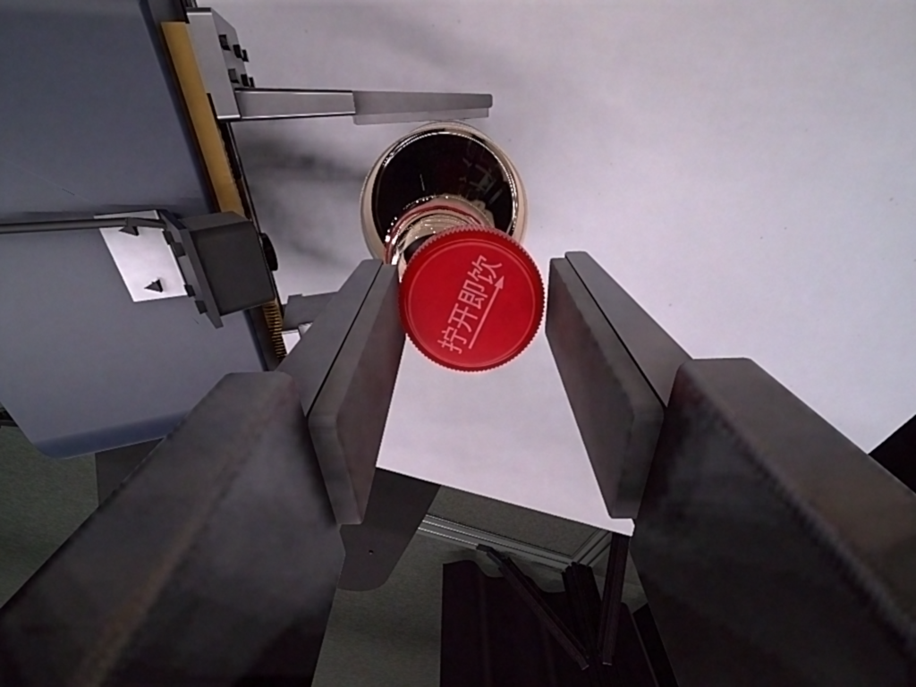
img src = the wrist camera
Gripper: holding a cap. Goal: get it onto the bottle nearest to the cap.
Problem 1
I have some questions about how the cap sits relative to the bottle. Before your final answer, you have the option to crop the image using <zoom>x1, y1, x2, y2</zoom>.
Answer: <zoom>320, 120, 610, 410</zoom>
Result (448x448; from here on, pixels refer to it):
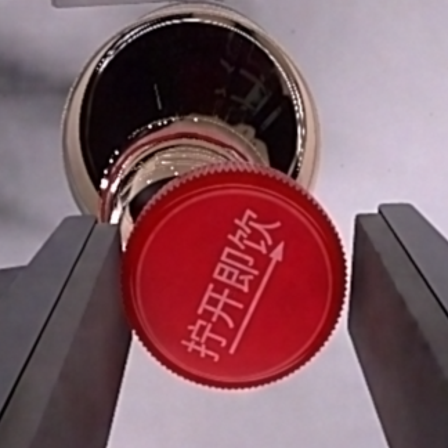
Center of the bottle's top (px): [184, 243]
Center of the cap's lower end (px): [232, 267]
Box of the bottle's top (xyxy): [106, 165, 262, 312]
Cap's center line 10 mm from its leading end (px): [233, 284]
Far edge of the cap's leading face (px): [230, 362]
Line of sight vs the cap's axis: 13°
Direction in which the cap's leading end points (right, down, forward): [0.01, -0.34, 0.94]
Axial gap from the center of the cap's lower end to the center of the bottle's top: 11.7 mm
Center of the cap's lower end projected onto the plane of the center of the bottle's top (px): [229, 238]
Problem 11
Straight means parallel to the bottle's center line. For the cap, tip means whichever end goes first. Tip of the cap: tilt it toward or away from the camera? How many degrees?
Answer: Toward, 10°
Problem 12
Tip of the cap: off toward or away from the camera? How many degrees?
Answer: Away, 10°
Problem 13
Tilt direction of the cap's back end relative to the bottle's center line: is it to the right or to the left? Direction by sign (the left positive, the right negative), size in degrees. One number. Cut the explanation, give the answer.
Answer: 1
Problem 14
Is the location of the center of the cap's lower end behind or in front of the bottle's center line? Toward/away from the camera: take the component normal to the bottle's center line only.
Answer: In front
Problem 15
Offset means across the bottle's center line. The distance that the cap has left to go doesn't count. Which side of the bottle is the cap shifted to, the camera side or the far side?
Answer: The camera side, 0.8 mm.
